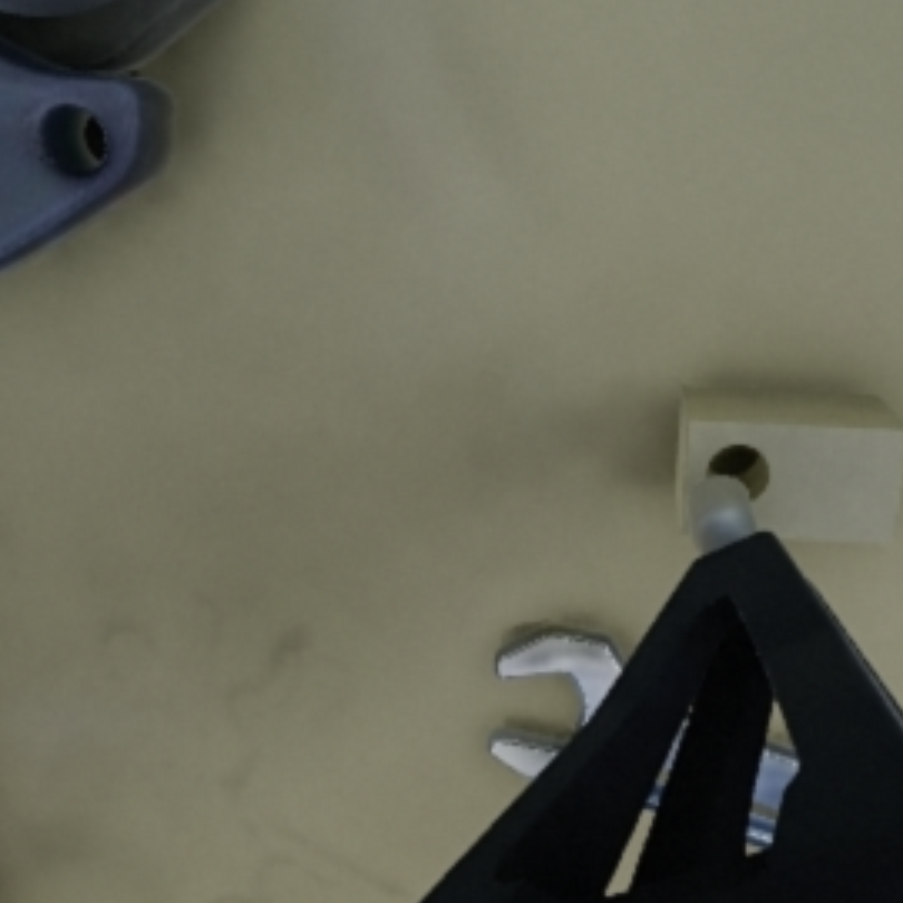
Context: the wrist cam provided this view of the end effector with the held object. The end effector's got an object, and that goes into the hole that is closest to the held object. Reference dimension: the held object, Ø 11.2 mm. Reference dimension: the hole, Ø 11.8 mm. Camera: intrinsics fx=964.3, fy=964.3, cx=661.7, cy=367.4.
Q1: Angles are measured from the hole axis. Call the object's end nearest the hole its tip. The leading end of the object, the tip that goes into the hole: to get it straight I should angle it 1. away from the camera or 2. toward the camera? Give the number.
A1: 1
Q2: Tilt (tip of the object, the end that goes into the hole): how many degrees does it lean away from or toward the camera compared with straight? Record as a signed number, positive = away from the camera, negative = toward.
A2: -20.3°
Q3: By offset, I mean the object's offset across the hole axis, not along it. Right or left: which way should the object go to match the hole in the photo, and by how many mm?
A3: Right, 5 mm
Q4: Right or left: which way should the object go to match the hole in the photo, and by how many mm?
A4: Right, 5 mm
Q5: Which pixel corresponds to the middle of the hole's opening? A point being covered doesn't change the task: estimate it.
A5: (738, 474)
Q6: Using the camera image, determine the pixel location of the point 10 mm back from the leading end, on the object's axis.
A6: (726, 539)
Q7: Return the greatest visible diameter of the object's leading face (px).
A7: 63 px
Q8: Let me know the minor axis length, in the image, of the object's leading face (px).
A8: 47 px
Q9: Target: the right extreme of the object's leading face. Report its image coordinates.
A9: (748, 491)
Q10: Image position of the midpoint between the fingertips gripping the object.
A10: (754, 572)
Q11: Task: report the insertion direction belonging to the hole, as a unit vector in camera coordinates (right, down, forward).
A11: [-0.03, -0.25, 0.97]
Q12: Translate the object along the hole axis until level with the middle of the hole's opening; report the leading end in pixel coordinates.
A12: (713, 480)
